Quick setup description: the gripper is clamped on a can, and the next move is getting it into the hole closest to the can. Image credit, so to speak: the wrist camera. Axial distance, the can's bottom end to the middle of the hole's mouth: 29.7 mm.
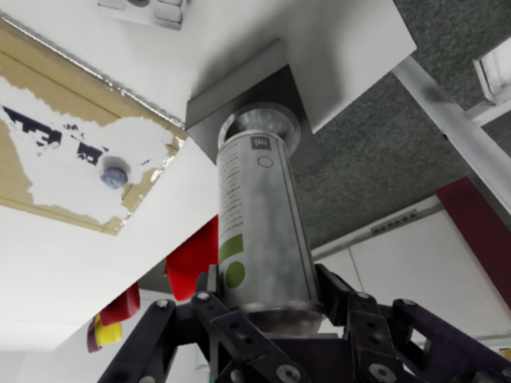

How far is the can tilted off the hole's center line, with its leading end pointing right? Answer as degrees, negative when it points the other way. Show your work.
Leading end at (251, 161)
50 mm back along its center line: (257, 203)
If it were straight, that would be at (257, 203)
The difference has a component of 0.5 px left
At about 1.24 px/mm, that's 0.5 / 1.24 = 0.4 mm
Its back end leans asin(0.4 / 50) = 0° that way
Answer: 0

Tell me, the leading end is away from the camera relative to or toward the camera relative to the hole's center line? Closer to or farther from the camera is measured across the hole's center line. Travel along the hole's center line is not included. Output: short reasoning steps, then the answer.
Leading end at (251, 161), hole at (258, 142)
Gap along the axis ≈ 29.7 mm
Pushed straight in, it lands at (249, 140)
Its miss has a component of 3.8 px toward the camera
Scale that way ≈ 0.84 px/mm
Offset = 3.8 / 0.84 = 4.5 mm
Answer: Toward

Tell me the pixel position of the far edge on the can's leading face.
(256, 185)

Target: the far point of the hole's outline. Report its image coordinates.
(261, 167)

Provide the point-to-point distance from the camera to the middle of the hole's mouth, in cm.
25.5 cm

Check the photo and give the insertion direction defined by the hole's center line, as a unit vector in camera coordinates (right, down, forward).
[-0.03, -0.85, 0.52]
